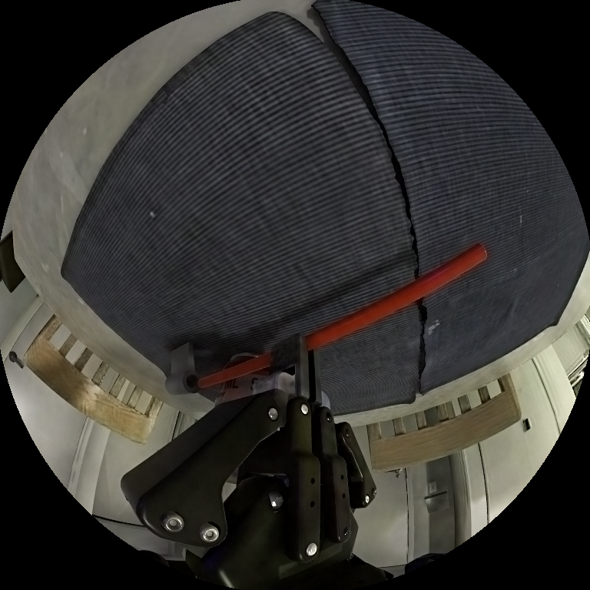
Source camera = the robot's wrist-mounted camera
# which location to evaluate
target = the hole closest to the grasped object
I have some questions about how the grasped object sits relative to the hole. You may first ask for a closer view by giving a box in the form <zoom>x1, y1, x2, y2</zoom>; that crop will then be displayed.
<zoom>160, 340, 260, 440</zoom>
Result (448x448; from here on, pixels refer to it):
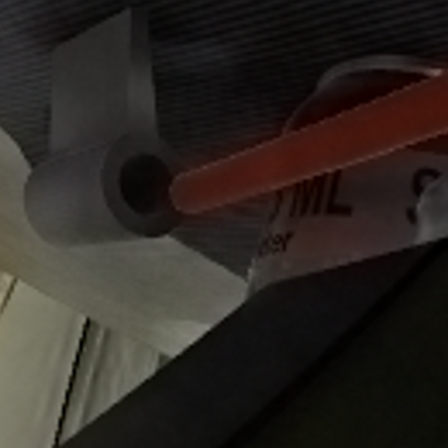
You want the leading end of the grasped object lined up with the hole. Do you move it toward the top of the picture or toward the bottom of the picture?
up
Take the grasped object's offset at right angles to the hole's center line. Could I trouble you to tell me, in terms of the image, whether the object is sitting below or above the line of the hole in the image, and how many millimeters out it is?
Below, 3.9 mm
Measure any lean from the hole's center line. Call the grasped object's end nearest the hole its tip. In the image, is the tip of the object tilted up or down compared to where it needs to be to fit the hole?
down
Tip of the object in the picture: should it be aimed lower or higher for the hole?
higher
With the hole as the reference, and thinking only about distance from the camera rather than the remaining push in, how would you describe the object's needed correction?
Closer to the camera
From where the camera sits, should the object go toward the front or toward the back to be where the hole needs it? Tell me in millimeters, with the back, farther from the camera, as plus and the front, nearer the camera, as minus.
-2.3 mm
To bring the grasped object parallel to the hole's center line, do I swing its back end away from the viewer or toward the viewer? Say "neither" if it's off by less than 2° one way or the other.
away
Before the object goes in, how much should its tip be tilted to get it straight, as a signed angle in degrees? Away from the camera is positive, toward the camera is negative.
-3°
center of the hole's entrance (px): (147, 184)
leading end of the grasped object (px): (186, 194)
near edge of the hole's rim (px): (120, 190)
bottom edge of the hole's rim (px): (156, 216)
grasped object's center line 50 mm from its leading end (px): (325, 146)
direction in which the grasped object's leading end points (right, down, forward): [-0.78, 0.46, 0.43]
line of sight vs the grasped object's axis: 30°
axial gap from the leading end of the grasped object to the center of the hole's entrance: 11.2 mm
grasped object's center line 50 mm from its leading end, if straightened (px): (340, 157)
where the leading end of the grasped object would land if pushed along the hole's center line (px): (160, 200)
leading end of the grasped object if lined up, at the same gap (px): (172, 178)
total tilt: 4°
